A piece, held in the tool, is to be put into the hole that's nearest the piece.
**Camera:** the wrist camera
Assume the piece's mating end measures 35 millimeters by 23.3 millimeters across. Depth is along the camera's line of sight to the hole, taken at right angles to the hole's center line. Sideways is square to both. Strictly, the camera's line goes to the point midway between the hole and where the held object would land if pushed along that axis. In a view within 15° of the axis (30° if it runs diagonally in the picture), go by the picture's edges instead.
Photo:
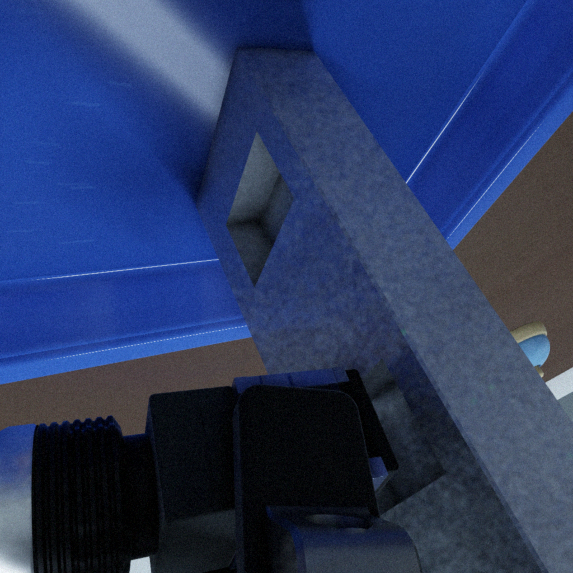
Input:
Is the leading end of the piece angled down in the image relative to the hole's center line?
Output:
yes
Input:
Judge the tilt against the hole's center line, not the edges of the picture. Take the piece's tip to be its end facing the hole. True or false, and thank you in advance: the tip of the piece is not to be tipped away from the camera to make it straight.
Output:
False
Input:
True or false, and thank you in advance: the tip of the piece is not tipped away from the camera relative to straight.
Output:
True
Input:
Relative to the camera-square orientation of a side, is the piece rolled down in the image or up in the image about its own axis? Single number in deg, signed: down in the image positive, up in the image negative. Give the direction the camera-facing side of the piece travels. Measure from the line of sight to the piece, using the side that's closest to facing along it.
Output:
-23
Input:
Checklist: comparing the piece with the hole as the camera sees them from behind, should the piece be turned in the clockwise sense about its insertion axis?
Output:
Yes
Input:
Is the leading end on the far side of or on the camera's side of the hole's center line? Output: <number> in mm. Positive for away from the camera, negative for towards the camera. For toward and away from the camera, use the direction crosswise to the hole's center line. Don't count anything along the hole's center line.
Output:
2
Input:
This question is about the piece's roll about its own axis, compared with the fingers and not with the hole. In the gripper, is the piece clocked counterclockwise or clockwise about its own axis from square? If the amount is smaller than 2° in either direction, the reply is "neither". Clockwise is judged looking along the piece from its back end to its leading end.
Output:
neither
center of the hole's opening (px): (372, 447)
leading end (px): (349, 457)
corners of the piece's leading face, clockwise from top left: (358, 367), (402, 467), (341, 540), (311, 450)
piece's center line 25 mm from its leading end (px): (235, 476)
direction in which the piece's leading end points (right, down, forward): [0.93, -0.04, 0.36]
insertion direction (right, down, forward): [0.87, -0.15, 0.47]
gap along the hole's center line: 5 mm
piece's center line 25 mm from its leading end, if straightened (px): (242, 496)
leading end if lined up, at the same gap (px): (354, 454)
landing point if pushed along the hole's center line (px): (367, 451)
